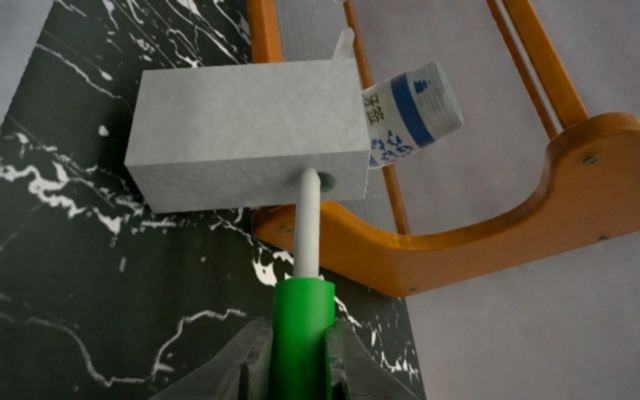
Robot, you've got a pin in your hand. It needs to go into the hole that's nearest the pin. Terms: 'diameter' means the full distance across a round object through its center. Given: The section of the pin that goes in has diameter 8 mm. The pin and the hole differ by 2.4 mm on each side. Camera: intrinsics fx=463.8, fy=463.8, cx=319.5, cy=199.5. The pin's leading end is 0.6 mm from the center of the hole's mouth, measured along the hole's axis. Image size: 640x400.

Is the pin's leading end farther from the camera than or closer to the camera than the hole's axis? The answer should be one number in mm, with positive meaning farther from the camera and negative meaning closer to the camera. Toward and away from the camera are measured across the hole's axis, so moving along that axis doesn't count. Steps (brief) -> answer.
Leading end at (309, 170), hole at (316, 182)
Gap along the axis ≈ 0.6 mm
Pushed straight in, it lands at (309, 169)
Its miss has a component of 14.1 px closer to the camera
Scale that way ≈ 1.65 px/mm
Offset = 14.1 / 1.65 = 8.5 mm
Final answer: -8.5
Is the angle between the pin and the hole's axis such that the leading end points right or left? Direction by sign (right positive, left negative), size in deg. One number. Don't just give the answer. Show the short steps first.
Leading end at (309, 170)
50 mm back along its center line: (304, 311)
If it were straight, that would be at (319, 306)
The difference has a component of 16.0 px left
At about 3.36 px/mm, that's 16.0 / 3.36 = 4.8 mm
Its rear end leans asin(4.8 / 50) = 6° that way, so its leading end points right
Final answer: 6
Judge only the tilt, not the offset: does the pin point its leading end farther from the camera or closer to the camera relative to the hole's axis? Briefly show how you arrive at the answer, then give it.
If it were straight, the pin would be seen about 53° from end-on
It's seen about 58° from end-on
Its rear end leans 58 - 53 = 5° farther from the camera, so its leading end points closer to the camera
Final answer: Closer
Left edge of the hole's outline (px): (299, 184)
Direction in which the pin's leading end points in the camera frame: [0.02, -0.88, 0.48]
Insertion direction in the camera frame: [-0.07, -0.83, 0.55]
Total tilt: 7°
